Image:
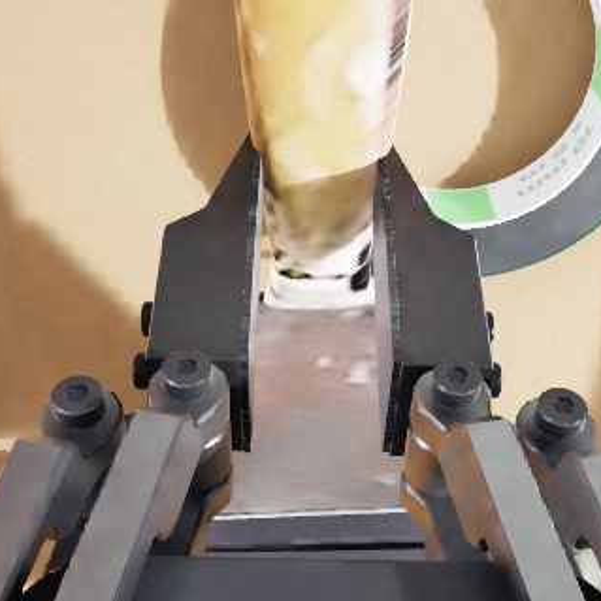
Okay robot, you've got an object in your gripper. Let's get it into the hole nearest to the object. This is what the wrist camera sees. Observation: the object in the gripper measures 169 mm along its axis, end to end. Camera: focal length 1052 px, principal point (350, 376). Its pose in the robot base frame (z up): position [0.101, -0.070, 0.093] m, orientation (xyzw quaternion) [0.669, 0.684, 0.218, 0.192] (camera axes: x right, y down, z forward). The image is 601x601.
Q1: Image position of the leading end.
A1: (315, 515)
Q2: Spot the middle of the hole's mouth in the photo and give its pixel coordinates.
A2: (327, 545)
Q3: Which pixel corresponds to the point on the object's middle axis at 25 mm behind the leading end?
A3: (315, 454)
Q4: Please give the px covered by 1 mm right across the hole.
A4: 3.8
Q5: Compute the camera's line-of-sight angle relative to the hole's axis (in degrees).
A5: 33
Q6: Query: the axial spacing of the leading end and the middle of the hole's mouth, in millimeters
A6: 17.6
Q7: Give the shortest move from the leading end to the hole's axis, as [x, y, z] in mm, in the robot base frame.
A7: [-0.6, 3.4, -2.4]
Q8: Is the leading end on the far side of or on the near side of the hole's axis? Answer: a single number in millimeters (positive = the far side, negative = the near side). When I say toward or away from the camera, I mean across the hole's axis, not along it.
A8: -2.6
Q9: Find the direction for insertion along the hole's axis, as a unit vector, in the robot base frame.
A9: [0.97, 0.00, -0.24]
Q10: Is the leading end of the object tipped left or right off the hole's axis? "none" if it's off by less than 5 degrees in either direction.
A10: none
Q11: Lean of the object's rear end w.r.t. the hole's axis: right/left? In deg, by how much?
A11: 1 degree left
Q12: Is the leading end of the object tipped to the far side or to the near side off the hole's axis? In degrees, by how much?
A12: 1 degree to the far side
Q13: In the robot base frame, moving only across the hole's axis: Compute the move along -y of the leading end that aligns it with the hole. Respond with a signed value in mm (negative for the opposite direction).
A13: -3.4
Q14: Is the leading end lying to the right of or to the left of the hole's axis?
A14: Left
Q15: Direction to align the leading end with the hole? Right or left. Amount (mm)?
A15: 3.3 mm right
